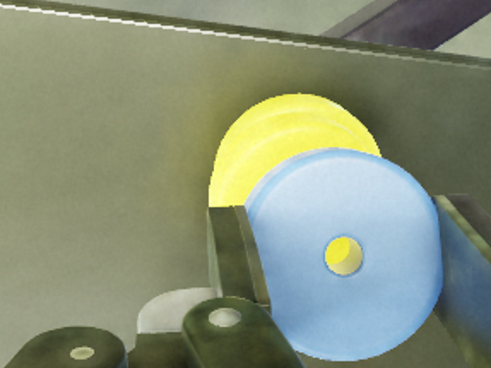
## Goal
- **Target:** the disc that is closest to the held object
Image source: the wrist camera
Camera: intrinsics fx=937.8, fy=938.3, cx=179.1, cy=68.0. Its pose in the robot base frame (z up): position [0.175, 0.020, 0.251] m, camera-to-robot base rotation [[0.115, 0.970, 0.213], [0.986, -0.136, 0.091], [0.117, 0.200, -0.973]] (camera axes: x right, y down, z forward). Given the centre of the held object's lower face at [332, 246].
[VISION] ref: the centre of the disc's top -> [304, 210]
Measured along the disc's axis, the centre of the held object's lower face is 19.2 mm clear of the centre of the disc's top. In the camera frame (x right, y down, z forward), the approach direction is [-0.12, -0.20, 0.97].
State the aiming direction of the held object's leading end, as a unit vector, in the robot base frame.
[0.24, 0.05, -0.97]
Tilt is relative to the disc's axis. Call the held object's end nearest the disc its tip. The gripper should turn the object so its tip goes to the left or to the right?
So the tip goes to the left.
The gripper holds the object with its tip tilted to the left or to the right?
The tip is tilted to the right.
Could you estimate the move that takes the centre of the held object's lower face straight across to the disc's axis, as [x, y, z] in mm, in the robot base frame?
[0.0, -0.4, 0.0]
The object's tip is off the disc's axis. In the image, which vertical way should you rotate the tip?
Up
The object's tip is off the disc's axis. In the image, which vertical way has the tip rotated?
Down
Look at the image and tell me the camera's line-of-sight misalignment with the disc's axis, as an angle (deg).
25 degrees
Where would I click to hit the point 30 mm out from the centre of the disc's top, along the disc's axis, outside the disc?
[347, 270]
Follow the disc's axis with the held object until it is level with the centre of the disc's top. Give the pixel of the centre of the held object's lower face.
[305, 209]
